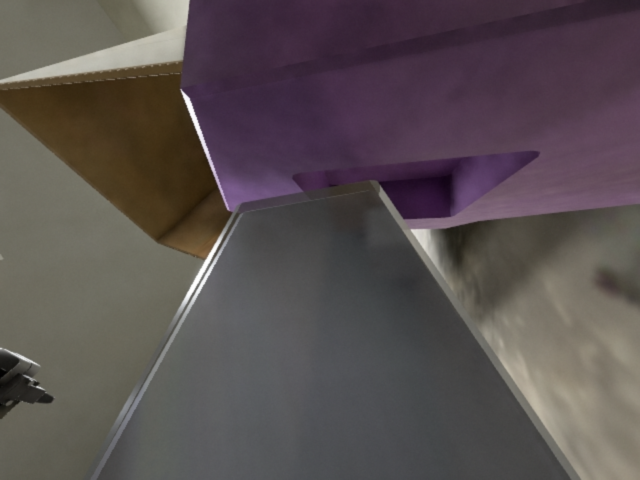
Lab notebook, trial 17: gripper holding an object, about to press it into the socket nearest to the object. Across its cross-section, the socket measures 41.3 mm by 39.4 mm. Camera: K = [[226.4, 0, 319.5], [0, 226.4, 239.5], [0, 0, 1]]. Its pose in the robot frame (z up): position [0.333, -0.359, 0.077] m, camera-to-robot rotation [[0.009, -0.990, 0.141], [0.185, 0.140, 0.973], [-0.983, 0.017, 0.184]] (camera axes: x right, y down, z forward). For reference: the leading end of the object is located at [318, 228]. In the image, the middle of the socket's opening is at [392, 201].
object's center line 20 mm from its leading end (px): [324, 311]
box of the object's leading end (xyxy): [230, 176, 382, 257]
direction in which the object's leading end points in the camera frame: [-0.06, -0.90, 0.43]
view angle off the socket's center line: 73.0°
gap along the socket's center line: 7 mm
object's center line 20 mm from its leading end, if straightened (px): [317, 311]
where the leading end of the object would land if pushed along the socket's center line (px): [319, 201]

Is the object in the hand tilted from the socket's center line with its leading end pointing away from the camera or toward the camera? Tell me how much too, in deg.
16.4° away

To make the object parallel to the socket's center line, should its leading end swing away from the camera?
no

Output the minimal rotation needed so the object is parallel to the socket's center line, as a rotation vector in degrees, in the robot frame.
[0, 7, -16]

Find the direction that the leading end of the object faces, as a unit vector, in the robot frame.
[0.95, 0.28, 0.13]

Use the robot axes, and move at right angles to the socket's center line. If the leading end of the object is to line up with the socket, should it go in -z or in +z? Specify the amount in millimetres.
18 mm -z

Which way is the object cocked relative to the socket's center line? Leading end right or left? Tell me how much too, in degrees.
6.9° left

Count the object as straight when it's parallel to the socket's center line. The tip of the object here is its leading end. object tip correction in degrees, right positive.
6.9

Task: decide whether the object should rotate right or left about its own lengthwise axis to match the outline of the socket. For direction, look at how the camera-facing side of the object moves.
left

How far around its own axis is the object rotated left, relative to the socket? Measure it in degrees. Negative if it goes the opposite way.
-2.6

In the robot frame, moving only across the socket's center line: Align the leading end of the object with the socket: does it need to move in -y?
no
